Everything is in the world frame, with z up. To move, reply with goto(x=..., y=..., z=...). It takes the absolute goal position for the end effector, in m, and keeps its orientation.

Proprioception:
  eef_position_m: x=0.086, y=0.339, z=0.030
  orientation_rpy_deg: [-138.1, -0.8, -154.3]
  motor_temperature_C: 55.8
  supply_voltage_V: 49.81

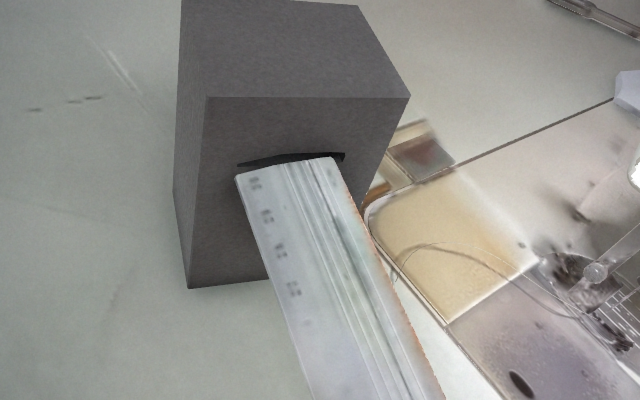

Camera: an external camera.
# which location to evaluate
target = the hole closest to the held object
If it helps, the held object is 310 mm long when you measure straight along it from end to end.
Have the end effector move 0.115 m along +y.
goto(x=0.086, y=0.454, z=0.030)
